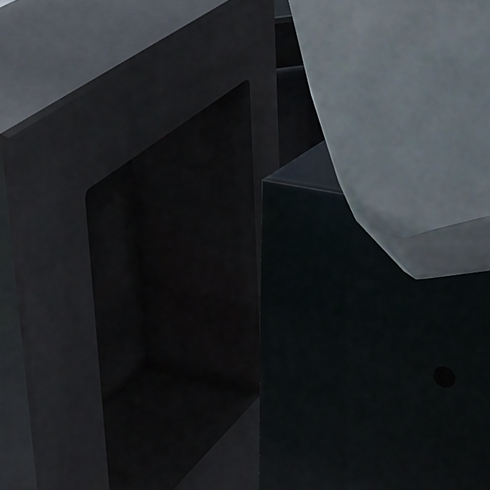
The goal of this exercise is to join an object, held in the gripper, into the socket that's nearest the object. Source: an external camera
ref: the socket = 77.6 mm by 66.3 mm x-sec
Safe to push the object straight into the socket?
No. Roll the object 5° counterclockwise, as seen from its tail end. Move the object 5.0 mm down in the image and 4.5 mm towards the camera. Then push it straight in.
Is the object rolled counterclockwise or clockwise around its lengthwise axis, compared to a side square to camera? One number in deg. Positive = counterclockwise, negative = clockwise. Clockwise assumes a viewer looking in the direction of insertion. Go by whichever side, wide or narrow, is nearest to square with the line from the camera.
25
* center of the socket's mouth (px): [184, 305]
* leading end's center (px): [327, 309]
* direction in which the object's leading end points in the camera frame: [-0.86, -0.14, 0.50]
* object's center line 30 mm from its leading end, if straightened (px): [474, 338]
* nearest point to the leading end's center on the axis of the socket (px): [314, 332]
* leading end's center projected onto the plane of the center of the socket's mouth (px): [198, 283]
